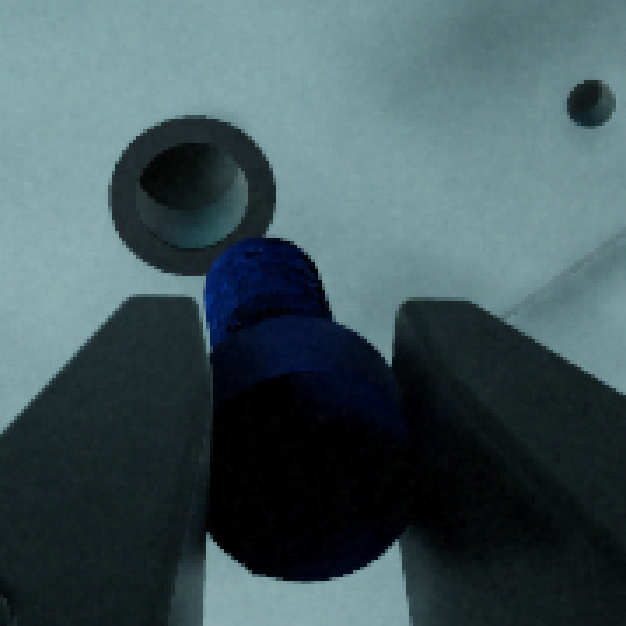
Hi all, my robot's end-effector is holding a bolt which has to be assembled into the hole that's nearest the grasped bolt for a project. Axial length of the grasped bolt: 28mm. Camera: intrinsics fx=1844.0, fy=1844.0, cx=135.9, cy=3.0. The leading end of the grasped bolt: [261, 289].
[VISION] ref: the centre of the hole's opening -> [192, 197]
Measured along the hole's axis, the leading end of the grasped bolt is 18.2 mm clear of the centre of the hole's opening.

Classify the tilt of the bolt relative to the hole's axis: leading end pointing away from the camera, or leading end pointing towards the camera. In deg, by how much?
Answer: 0°
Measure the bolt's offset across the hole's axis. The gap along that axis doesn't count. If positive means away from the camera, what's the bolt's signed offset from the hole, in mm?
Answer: +1.5 mm
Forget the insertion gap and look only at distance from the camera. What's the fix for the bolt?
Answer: Move it toward the camera.
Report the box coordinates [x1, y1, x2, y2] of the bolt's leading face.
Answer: [203, 233, 320, 343]
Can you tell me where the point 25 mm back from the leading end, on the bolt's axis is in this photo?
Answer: [301, 451]
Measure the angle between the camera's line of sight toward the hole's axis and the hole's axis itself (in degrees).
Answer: 18°
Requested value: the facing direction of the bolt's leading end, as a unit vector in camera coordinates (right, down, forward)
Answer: [-0.02, -0.21, 0.98]
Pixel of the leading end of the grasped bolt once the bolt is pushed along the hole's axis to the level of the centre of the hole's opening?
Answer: [241, 206]
